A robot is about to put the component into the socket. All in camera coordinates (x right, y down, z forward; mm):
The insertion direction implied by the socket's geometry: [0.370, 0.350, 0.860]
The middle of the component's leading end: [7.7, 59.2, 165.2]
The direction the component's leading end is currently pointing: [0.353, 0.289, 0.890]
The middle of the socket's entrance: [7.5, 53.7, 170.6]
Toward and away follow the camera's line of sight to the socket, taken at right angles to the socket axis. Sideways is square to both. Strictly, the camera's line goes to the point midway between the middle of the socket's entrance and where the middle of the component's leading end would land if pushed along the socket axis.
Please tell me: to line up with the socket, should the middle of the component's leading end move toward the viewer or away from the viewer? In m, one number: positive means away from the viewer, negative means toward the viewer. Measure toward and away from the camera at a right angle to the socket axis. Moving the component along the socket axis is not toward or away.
0.0026
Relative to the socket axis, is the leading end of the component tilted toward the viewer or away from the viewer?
away
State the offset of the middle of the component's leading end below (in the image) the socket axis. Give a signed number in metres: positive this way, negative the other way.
0.0068
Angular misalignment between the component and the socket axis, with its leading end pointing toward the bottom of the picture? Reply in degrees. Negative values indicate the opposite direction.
-4
